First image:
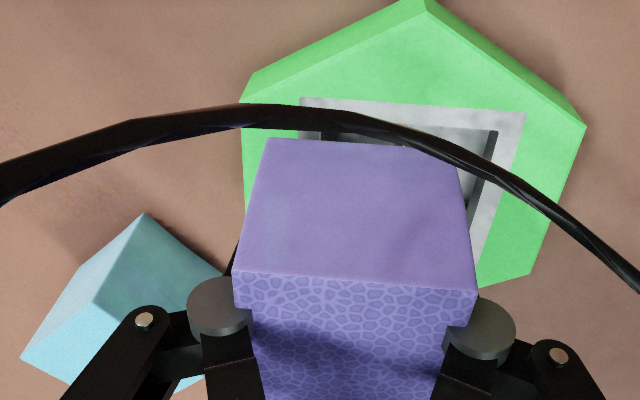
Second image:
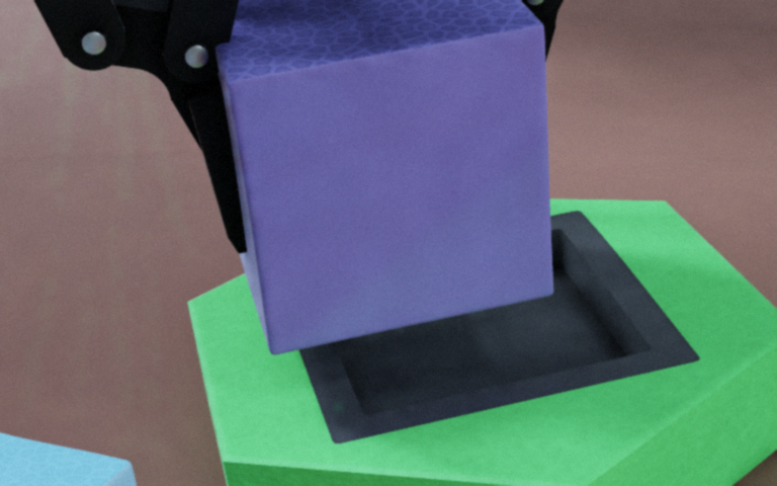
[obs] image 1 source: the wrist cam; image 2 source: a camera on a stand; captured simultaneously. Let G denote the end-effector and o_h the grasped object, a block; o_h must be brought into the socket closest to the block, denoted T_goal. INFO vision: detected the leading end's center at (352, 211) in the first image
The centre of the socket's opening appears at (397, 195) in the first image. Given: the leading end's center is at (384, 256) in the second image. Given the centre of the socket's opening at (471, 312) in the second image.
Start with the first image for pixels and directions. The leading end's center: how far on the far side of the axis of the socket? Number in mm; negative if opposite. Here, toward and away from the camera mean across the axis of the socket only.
-5

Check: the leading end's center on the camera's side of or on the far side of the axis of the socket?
camera's side

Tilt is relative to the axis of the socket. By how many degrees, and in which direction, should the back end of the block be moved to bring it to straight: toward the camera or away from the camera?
4°, toward the camera

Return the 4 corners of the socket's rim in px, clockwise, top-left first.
(319, 117), (499, 130), (463, 262), (314, 249)

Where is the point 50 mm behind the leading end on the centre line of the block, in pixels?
(346, 323)

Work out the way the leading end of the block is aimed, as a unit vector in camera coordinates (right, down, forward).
[0.08, -0.63, 0.77]

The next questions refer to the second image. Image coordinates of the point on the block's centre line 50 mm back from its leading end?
(360, 44)

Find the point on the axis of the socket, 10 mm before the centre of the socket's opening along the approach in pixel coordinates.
(467, 273)

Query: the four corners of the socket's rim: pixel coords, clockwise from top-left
(308, 281), (560, 228), (660, 348), (363, 416)

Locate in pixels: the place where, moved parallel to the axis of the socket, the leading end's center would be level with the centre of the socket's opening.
(392, 322)

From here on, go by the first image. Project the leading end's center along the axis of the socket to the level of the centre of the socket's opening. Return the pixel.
(353, 185)

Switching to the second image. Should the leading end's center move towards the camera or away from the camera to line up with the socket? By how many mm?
0 mm
